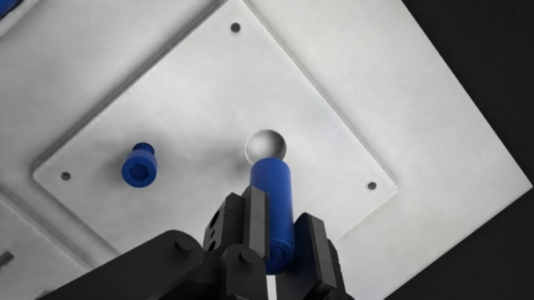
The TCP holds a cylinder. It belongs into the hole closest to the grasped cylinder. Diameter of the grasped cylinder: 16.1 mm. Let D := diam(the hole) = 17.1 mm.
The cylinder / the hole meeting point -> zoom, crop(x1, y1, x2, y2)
crop(190, 100, 380, 290)
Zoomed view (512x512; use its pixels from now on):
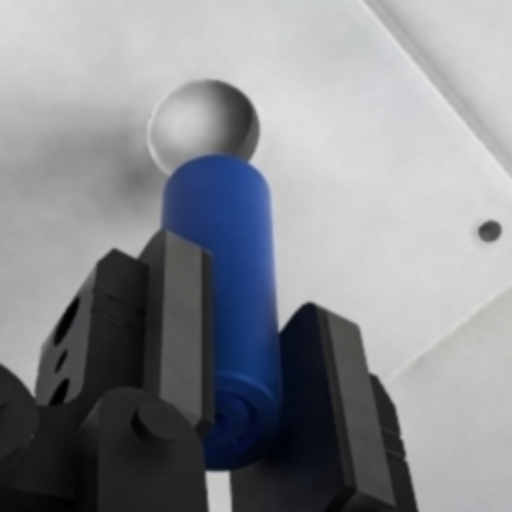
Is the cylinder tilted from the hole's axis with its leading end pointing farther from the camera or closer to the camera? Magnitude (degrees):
Closer, 7°
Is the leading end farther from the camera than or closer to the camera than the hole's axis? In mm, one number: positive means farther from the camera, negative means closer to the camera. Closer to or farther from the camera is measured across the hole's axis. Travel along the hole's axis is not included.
5.5
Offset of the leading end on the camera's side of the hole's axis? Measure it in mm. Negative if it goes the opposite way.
-5.5
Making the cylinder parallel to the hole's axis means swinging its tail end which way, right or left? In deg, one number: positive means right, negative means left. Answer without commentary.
10
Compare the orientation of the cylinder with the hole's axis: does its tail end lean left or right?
Left
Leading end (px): (216, 199)
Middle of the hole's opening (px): (203, 133)
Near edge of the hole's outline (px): (186, 83)
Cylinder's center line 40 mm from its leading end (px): (216, 374)
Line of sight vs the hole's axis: 22°
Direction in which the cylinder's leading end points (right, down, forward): [0.01, -0.51, 0.86]
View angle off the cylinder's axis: 33°
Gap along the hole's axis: 12.8 mm
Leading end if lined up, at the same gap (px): (214, 164)
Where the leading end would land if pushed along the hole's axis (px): (206, 167)
